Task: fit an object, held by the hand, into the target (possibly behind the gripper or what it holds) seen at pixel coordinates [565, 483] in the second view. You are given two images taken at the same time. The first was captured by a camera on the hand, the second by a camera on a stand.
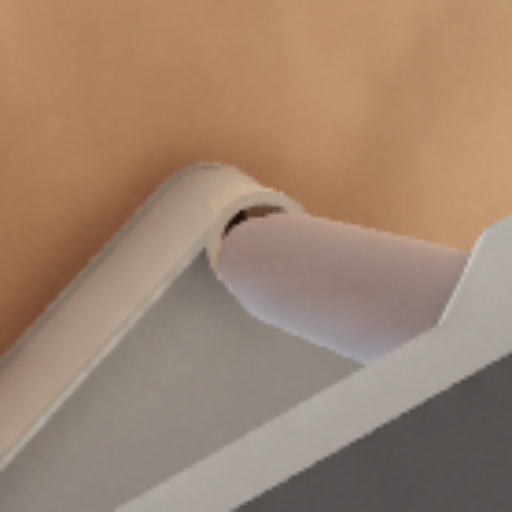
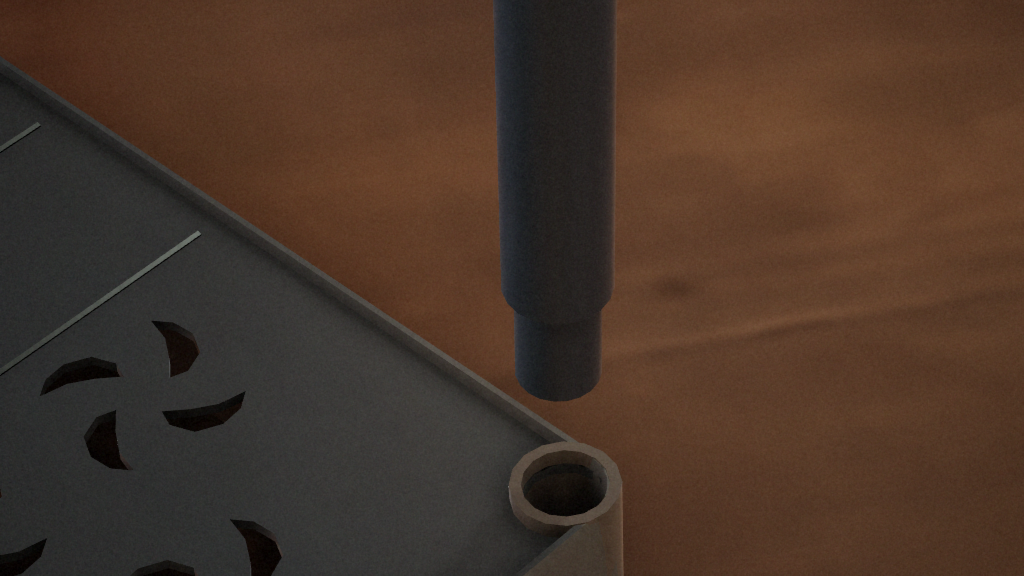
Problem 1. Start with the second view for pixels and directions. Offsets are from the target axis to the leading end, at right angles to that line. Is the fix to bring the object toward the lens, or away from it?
Toward the lens, 3.9 mm.
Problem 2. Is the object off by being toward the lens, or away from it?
Away from the lens, 3.9 mm.
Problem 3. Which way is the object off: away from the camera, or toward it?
away
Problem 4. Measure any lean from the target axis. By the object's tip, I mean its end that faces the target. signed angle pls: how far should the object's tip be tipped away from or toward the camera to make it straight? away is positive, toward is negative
-2°
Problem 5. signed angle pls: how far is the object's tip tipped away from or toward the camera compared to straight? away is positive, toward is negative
+2°
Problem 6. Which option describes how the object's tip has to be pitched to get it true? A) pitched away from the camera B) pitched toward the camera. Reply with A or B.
B
